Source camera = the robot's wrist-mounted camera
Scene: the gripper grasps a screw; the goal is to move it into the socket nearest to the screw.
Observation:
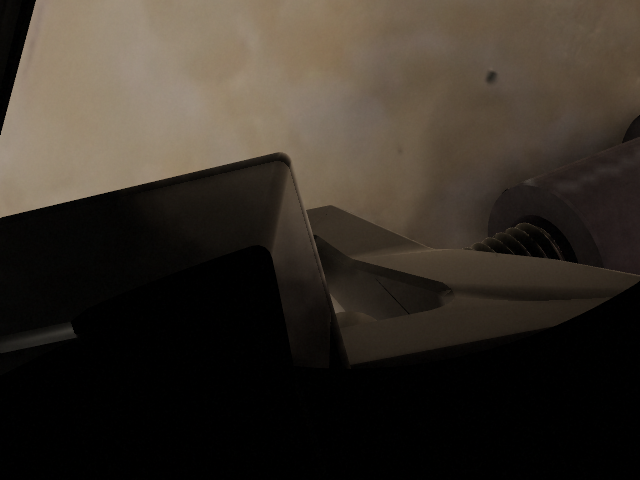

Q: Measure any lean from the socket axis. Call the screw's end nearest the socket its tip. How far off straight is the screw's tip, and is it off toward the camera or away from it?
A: 14°, toward the camera
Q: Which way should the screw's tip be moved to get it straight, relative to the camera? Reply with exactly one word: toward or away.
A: away
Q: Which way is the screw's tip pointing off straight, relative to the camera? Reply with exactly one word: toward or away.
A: toward
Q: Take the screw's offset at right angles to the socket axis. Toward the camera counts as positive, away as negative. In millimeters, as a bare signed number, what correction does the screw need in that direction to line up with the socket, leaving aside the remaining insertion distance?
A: -10.8
